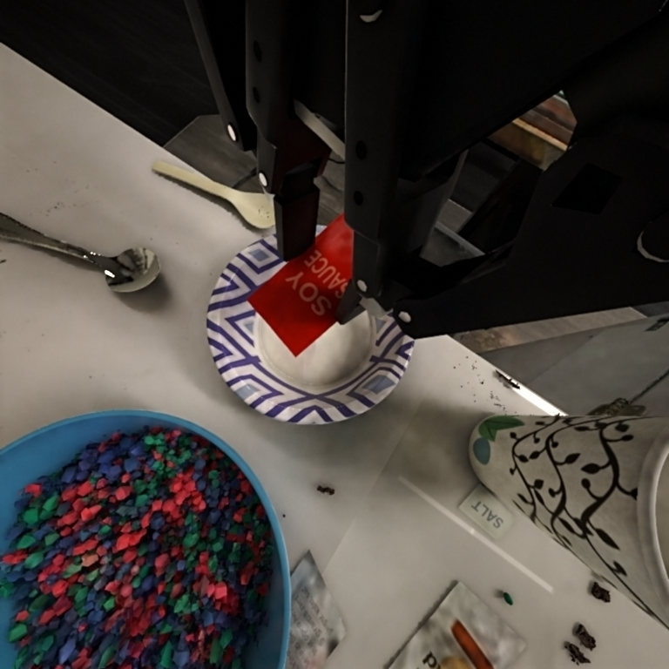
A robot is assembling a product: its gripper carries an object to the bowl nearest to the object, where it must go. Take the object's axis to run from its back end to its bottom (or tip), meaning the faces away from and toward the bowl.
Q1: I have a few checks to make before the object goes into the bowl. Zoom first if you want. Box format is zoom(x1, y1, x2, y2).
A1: zoom(140, 20, 510, 390)
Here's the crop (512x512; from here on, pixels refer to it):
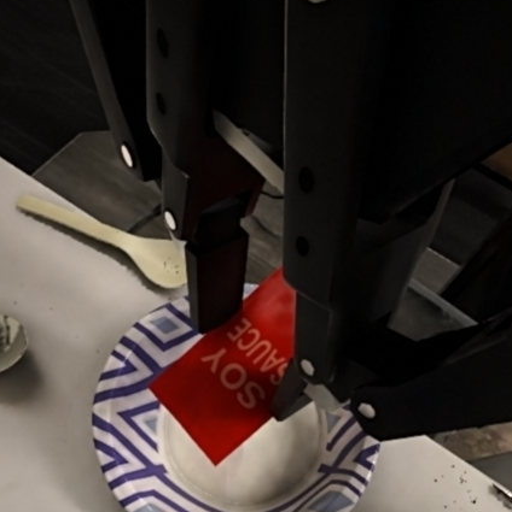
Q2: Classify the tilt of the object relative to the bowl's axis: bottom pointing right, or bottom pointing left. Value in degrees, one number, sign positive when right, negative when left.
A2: 13
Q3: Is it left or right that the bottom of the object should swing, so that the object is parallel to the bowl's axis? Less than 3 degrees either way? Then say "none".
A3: Left
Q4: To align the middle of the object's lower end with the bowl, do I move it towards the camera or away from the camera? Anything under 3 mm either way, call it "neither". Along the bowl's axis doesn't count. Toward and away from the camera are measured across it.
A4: Towards
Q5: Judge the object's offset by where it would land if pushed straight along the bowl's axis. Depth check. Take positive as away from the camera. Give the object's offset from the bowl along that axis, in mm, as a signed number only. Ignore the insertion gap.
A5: +9
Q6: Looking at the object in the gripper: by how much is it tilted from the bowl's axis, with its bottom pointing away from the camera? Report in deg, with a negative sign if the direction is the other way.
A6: 8
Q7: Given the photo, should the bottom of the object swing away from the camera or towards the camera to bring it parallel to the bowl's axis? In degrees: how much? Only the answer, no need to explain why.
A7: Towards, 8 degrees
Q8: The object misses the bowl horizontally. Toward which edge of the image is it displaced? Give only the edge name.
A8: right
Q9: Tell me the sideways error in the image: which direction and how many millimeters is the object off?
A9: Right, 7 mm
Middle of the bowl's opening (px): (243, 407)
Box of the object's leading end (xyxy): [148, 251, 377, 470]
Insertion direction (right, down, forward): [-0.05, 0.23, 0.97]
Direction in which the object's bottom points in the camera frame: [0.16, 0.08, 0.98]
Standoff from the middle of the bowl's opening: 34 mm
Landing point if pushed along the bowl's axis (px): (256, 390)
